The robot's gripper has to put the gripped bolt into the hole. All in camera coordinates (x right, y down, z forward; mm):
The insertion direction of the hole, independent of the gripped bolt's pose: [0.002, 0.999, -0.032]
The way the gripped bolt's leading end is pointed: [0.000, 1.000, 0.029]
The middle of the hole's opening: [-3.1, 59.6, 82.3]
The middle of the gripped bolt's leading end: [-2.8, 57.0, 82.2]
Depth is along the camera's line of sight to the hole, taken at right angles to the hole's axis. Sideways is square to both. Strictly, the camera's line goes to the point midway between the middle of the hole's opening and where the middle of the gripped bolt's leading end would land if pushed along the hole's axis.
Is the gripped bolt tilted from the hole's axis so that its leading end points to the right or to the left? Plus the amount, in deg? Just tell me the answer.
0°

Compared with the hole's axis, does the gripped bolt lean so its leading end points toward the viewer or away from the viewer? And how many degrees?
4° away

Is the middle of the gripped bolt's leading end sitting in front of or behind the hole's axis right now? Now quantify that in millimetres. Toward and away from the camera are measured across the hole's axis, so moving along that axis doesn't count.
0 mm
